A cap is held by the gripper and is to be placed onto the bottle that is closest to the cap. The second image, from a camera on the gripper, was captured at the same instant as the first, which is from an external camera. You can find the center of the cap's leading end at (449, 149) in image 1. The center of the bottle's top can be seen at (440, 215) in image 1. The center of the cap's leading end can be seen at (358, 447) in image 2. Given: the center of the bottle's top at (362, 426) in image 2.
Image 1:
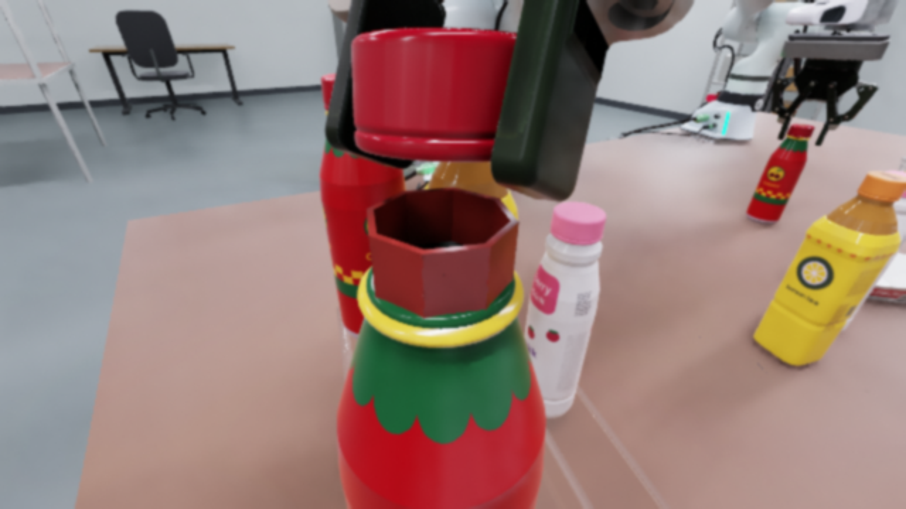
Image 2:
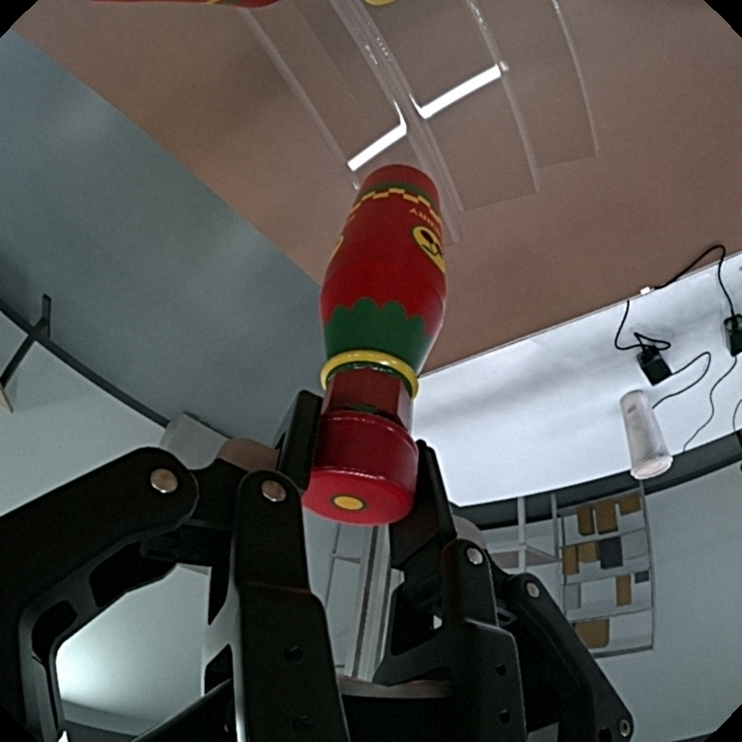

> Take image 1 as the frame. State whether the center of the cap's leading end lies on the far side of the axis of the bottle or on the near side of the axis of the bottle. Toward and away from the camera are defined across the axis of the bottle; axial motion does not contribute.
Far side
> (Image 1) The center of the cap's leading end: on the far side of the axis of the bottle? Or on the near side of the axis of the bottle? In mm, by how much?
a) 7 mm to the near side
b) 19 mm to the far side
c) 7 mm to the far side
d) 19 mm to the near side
c
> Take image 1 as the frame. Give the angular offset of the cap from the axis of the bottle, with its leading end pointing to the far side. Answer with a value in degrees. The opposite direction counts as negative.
-9
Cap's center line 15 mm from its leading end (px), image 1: (451, 65)
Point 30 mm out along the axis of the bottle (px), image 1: (439, 43)
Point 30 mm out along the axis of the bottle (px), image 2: (348, 512)
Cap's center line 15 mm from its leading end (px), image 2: (350, 491)
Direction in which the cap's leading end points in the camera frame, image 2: [0.13, -0.67, 0.73]
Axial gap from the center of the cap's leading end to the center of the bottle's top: 11 mm
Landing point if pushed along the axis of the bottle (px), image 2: (364, 416)
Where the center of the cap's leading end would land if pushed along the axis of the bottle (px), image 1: (449, 201)
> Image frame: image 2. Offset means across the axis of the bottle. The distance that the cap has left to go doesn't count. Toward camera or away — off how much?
7 mm toward the camera.
